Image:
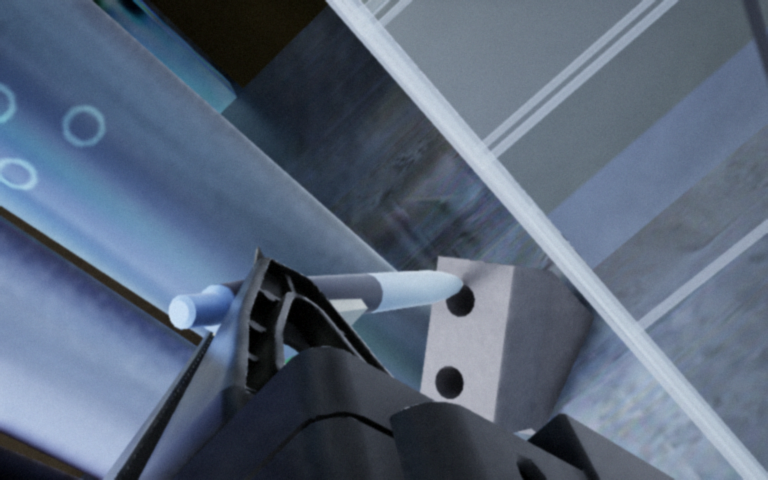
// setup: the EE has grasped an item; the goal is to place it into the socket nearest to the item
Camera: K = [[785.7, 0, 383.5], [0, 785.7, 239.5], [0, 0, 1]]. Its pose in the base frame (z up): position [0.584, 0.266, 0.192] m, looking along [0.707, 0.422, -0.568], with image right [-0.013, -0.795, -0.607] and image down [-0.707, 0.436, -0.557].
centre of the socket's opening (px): (460, 300)
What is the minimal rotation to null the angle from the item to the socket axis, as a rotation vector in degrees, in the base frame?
[-6, 8, -4]
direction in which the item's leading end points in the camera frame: [0.43, 0.02, 0.90]
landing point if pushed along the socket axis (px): (461, 284)
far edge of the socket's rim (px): (445, 299)
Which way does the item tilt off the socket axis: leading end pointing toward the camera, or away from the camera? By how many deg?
away, 10.0°
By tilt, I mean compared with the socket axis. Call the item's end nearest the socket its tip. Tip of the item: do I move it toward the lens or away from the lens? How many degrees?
Toward the lens, 10.0°
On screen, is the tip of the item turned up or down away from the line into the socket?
up
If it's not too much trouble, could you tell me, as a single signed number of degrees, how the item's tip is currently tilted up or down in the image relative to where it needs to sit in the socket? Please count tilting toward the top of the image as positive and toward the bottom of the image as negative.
+3.7°
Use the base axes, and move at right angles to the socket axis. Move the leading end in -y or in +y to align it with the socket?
+y
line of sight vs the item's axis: 19.9°
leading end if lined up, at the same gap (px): (458, 300)
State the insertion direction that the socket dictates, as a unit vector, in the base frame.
[0.51, -0.08, -0.86]
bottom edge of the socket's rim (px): (459, 317)
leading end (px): (459, 284)
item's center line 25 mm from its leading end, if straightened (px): (420, 280)
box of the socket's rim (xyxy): [446, 284, 474, 316]
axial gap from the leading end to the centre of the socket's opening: 1 mm
